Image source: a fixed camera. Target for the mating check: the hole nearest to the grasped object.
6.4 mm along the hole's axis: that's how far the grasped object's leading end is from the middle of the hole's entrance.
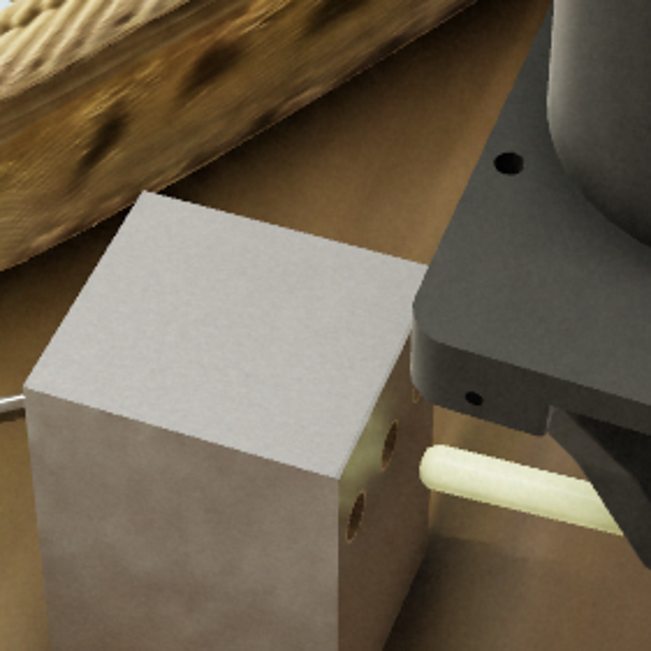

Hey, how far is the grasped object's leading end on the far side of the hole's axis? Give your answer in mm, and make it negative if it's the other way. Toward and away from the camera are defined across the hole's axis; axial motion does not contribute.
-1
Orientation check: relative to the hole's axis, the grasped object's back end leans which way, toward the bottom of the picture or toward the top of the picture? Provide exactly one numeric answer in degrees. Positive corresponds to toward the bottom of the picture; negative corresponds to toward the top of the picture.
-2
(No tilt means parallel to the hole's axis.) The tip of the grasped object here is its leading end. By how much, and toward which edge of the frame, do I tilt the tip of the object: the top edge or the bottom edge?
2° toward the top edge
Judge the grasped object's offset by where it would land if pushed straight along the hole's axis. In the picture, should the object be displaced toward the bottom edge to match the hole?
No
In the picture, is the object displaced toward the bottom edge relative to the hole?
Yes
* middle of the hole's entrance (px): x=389, y=445
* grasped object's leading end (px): x=423, y=463
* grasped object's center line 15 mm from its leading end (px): x=511, y=485
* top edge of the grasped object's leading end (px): x=427, y=443
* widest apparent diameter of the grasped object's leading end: 41 px
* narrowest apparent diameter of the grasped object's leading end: 10 px
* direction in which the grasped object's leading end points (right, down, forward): [-0.92, -0.19, 0.35]
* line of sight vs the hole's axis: 78 degrees
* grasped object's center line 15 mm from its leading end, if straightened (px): x=511, y=489
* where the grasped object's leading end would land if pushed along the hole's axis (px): x=385, y=453
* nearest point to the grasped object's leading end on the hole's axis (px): x=426, y=455
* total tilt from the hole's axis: 4 degrees
